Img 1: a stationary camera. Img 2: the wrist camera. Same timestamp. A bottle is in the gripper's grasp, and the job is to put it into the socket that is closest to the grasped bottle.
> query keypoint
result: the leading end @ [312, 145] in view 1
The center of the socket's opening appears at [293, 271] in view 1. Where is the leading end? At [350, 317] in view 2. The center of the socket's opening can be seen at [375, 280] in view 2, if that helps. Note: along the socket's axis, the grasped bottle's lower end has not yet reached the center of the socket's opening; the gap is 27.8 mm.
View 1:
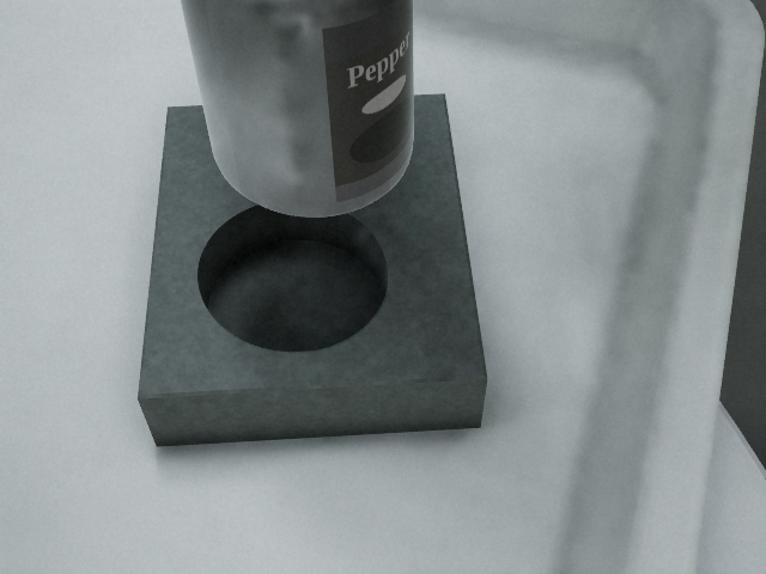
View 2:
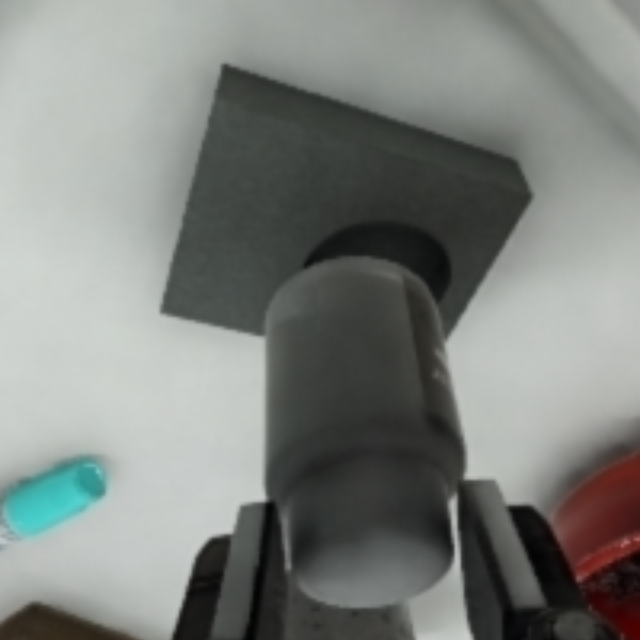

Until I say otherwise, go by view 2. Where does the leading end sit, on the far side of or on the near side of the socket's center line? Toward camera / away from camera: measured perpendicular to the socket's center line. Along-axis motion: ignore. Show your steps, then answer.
View 2: leading end at [350, 317], socket at [375, 280]
View 1: leading end at [312, 145], socket at [293, 271]
Let g be the gap along the axis, d the offset away from view 2's camera, and s the offset to the right in view 2
s ≈ -7.9 mm
In view 2 it looks 8.7 mm out along the axis: 0.62 g + 0.78 d + 0.02 s = 8.7
In view 1 it looks 26.0 mm out along the axis: 0.62 g - 0.26 d - 0.74 s = 26.0
Solving: g = 28.0 mm, d = -10.9 mm
Final answer: near side
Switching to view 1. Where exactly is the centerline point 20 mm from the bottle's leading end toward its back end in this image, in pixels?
[307, 73]
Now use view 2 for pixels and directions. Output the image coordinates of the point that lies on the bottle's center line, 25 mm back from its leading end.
[357, 387]
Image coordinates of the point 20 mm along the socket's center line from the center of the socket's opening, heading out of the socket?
[381, 325]
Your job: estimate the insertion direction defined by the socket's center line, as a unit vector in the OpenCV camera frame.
[-0.06, -0.65, 0.75]
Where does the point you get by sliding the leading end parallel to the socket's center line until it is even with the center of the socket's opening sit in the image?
[346, 253]
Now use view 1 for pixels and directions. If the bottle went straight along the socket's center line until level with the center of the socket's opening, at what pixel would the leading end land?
[320, 230]
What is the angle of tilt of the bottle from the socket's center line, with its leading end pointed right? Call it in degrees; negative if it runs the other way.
0
